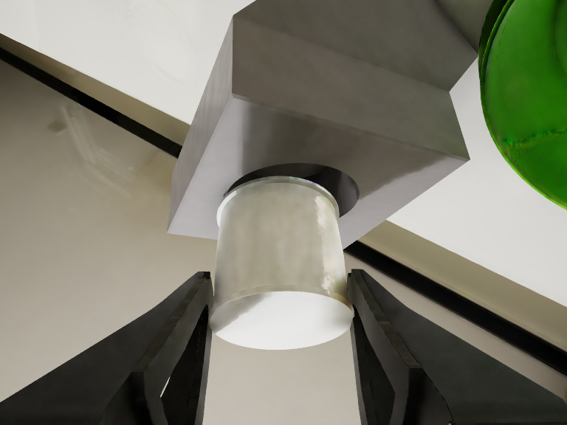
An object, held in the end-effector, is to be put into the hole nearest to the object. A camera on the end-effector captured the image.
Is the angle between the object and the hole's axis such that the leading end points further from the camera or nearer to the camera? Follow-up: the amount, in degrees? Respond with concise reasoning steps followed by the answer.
If it were straight, the object would be seen about 63° from end-on
It's seen about 53° from end-on
Its rear end leans 63 - 53 = 10° nearer to the camera, so its leading end points further from the camera
Final answer: 10 degrees further
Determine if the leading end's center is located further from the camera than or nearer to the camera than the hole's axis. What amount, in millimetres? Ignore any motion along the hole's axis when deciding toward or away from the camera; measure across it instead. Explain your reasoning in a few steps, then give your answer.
Leading end at (278, 216), hole at (292, 201)
Gap along the axis ≈ 4.4 mm
Pushed straight in, it lands at (277, 206)
Its miss has a component of 4.9 px further from the camera
Scale that way ≈ 1.21 px/mm
Offset = 4.9 / 1.21 = 4.0 mm
Final answer: 4.0 mm further
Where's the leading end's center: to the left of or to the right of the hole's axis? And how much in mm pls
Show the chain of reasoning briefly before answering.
Leading end at (278, 216), hole at (292, 201)
Gap along the axis ≈ 4.4 mm
Pushed straight in, it lands at (277, 206)
Its miss has a component of 15.1 px to the left
Scale that way ≈ 2.48 px/mm
Offset = 15.1 / 2.48 = 6.1 mm
Final answer: 6.1 mm left
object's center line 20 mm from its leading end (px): (279, 259)
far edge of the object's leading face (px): (280, 249)
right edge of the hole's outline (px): (358, 197)
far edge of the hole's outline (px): (293, 229)
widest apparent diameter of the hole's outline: 134 px
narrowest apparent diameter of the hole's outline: 66 px
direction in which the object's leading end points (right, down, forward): [-0.03, -0.79, 0.62]
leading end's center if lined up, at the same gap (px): (293, 210)
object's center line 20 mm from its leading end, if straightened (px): (280, 263)
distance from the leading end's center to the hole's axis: 7.3 mm
